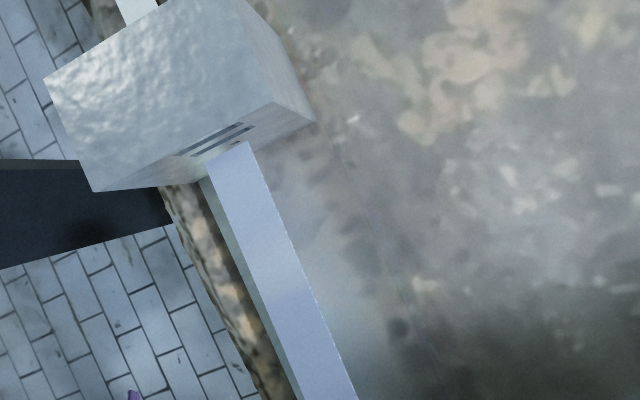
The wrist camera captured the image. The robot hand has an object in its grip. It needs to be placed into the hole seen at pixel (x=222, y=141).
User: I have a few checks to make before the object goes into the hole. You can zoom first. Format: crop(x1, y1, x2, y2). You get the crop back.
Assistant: crop(80, 90, 360, 370)
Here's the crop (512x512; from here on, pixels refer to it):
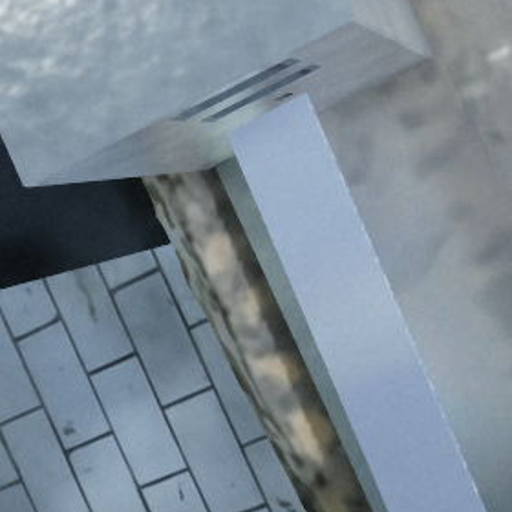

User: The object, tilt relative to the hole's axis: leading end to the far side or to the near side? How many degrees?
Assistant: Far side, 1°

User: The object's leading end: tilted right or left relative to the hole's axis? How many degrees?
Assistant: Right, 1°

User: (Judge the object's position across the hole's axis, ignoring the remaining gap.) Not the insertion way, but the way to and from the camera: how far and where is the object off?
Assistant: 7 mm too close to the camera

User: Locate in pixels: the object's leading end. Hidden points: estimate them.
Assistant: [265, 113]

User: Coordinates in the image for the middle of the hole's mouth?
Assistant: [260, 94]

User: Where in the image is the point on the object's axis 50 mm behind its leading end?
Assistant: [364, 343]

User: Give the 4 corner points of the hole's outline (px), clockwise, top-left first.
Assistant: [208, 117], [303, 68], [312, 70], [220, 117]

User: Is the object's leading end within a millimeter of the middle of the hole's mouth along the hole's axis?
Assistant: No

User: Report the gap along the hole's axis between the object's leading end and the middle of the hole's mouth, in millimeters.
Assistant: 6 mm

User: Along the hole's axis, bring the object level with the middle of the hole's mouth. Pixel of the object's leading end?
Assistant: [254, 87]
